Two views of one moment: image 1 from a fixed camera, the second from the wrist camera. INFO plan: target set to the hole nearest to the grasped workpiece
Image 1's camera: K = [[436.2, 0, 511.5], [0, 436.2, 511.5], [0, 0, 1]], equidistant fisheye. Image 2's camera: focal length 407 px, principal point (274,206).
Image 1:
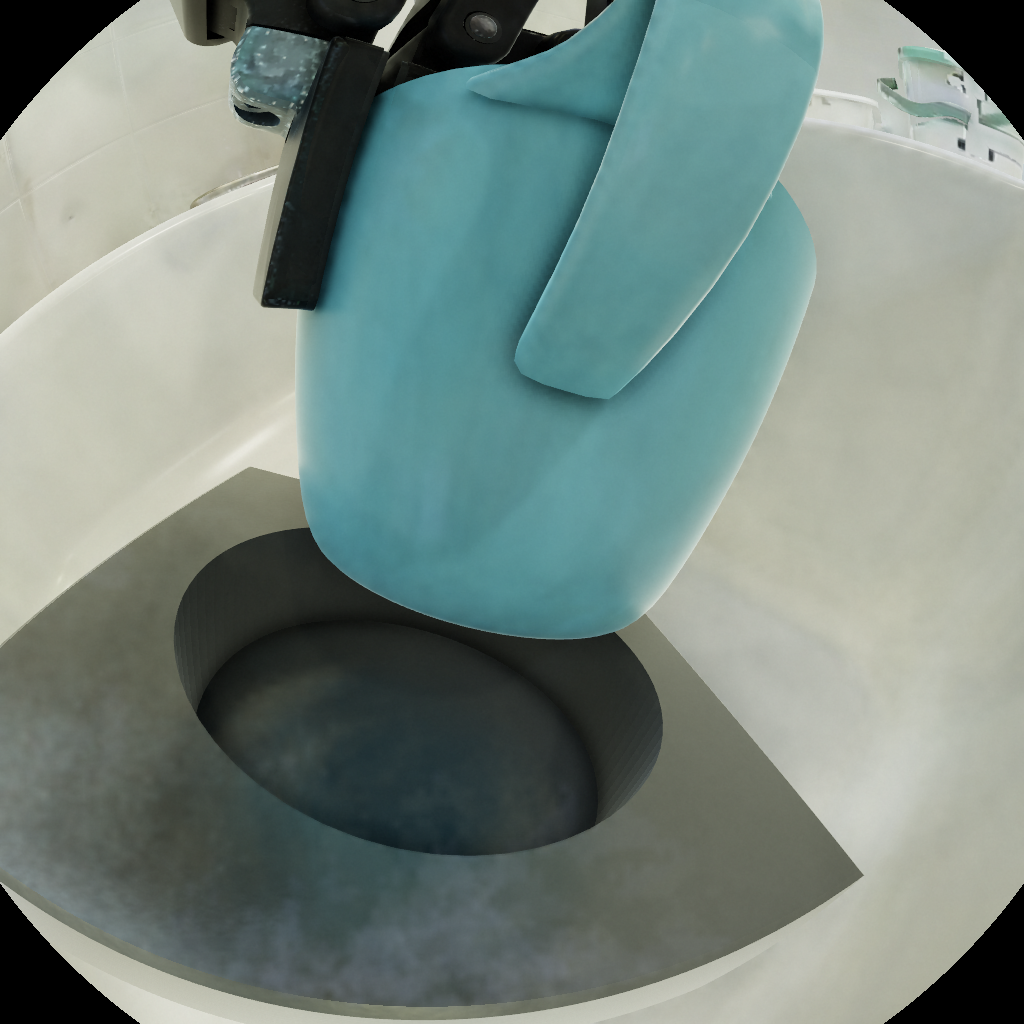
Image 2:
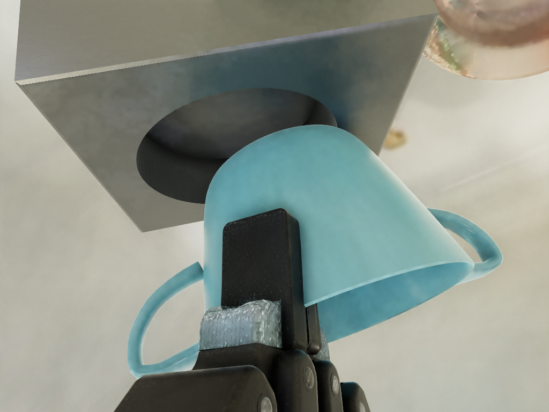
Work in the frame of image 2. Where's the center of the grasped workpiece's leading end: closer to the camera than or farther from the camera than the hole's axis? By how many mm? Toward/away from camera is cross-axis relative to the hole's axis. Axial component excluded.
9.4 mm farther
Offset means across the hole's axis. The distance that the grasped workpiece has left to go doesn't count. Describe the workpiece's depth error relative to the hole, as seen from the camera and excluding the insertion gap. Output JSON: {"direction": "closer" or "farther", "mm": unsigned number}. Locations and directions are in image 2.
{"direction": "farther", "mm": 9.4}
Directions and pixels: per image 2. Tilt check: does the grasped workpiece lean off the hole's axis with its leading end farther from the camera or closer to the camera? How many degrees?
1.1 degrees farther
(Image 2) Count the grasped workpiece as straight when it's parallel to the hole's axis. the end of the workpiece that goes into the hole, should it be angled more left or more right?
right
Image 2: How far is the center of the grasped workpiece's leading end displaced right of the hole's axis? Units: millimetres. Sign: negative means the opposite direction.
15.5
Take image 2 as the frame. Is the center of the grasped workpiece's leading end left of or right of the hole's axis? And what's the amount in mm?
15.5 mm right
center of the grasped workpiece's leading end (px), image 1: (477,563)
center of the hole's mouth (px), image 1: (431,628)
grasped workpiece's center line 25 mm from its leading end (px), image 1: (509,439)
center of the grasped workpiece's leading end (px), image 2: (282,173)
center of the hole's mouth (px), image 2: (240,157)
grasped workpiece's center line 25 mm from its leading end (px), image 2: (302,224)
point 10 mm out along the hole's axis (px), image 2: (245,178)
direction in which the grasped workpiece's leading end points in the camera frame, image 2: [-0.32, -0.85, 0.43]
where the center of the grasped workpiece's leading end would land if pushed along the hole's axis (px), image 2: (279,160)
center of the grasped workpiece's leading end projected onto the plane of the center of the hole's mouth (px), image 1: (468,592)
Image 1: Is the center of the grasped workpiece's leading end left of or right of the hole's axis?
right
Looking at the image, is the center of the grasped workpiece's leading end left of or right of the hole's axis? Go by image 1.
right
